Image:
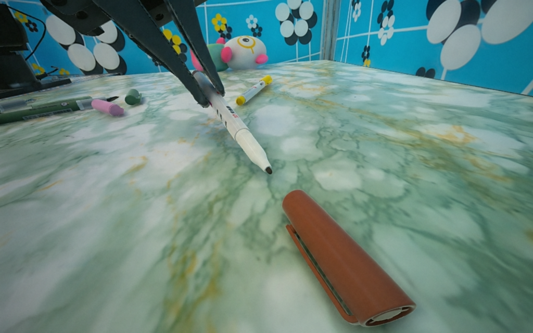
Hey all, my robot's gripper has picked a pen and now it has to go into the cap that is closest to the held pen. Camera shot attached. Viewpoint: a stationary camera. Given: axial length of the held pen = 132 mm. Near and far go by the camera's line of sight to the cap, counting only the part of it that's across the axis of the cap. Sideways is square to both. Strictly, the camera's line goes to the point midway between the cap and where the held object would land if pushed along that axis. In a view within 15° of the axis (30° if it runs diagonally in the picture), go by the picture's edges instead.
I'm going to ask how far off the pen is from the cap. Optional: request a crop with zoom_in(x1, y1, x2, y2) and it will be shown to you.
zoom_in(220, 150, 320, 250)
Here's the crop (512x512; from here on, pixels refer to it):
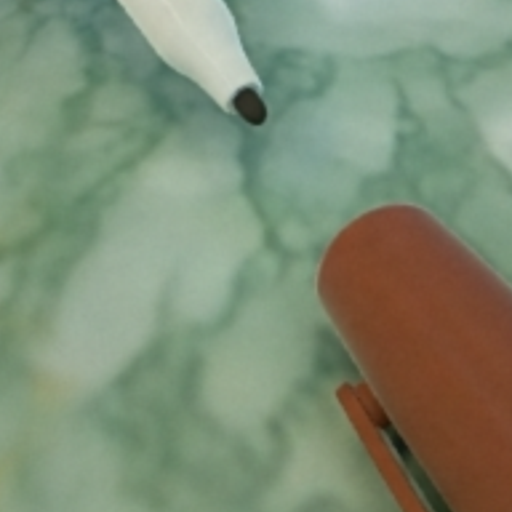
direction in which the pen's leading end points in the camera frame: [0.47, 0.62, -0.62]
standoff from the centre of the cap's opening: 20.8 mm
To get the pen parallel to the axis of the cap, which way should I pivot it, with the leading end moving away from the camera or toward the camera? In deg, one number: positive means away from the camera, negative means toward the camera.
-15
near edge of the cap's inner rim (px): (350,227)
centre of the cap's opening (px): (379,262)
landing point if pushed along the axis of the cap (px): (375,261)
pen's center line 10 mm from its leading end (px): (210,54)
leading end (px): (262,122)
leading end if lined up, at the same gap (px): (265,123)
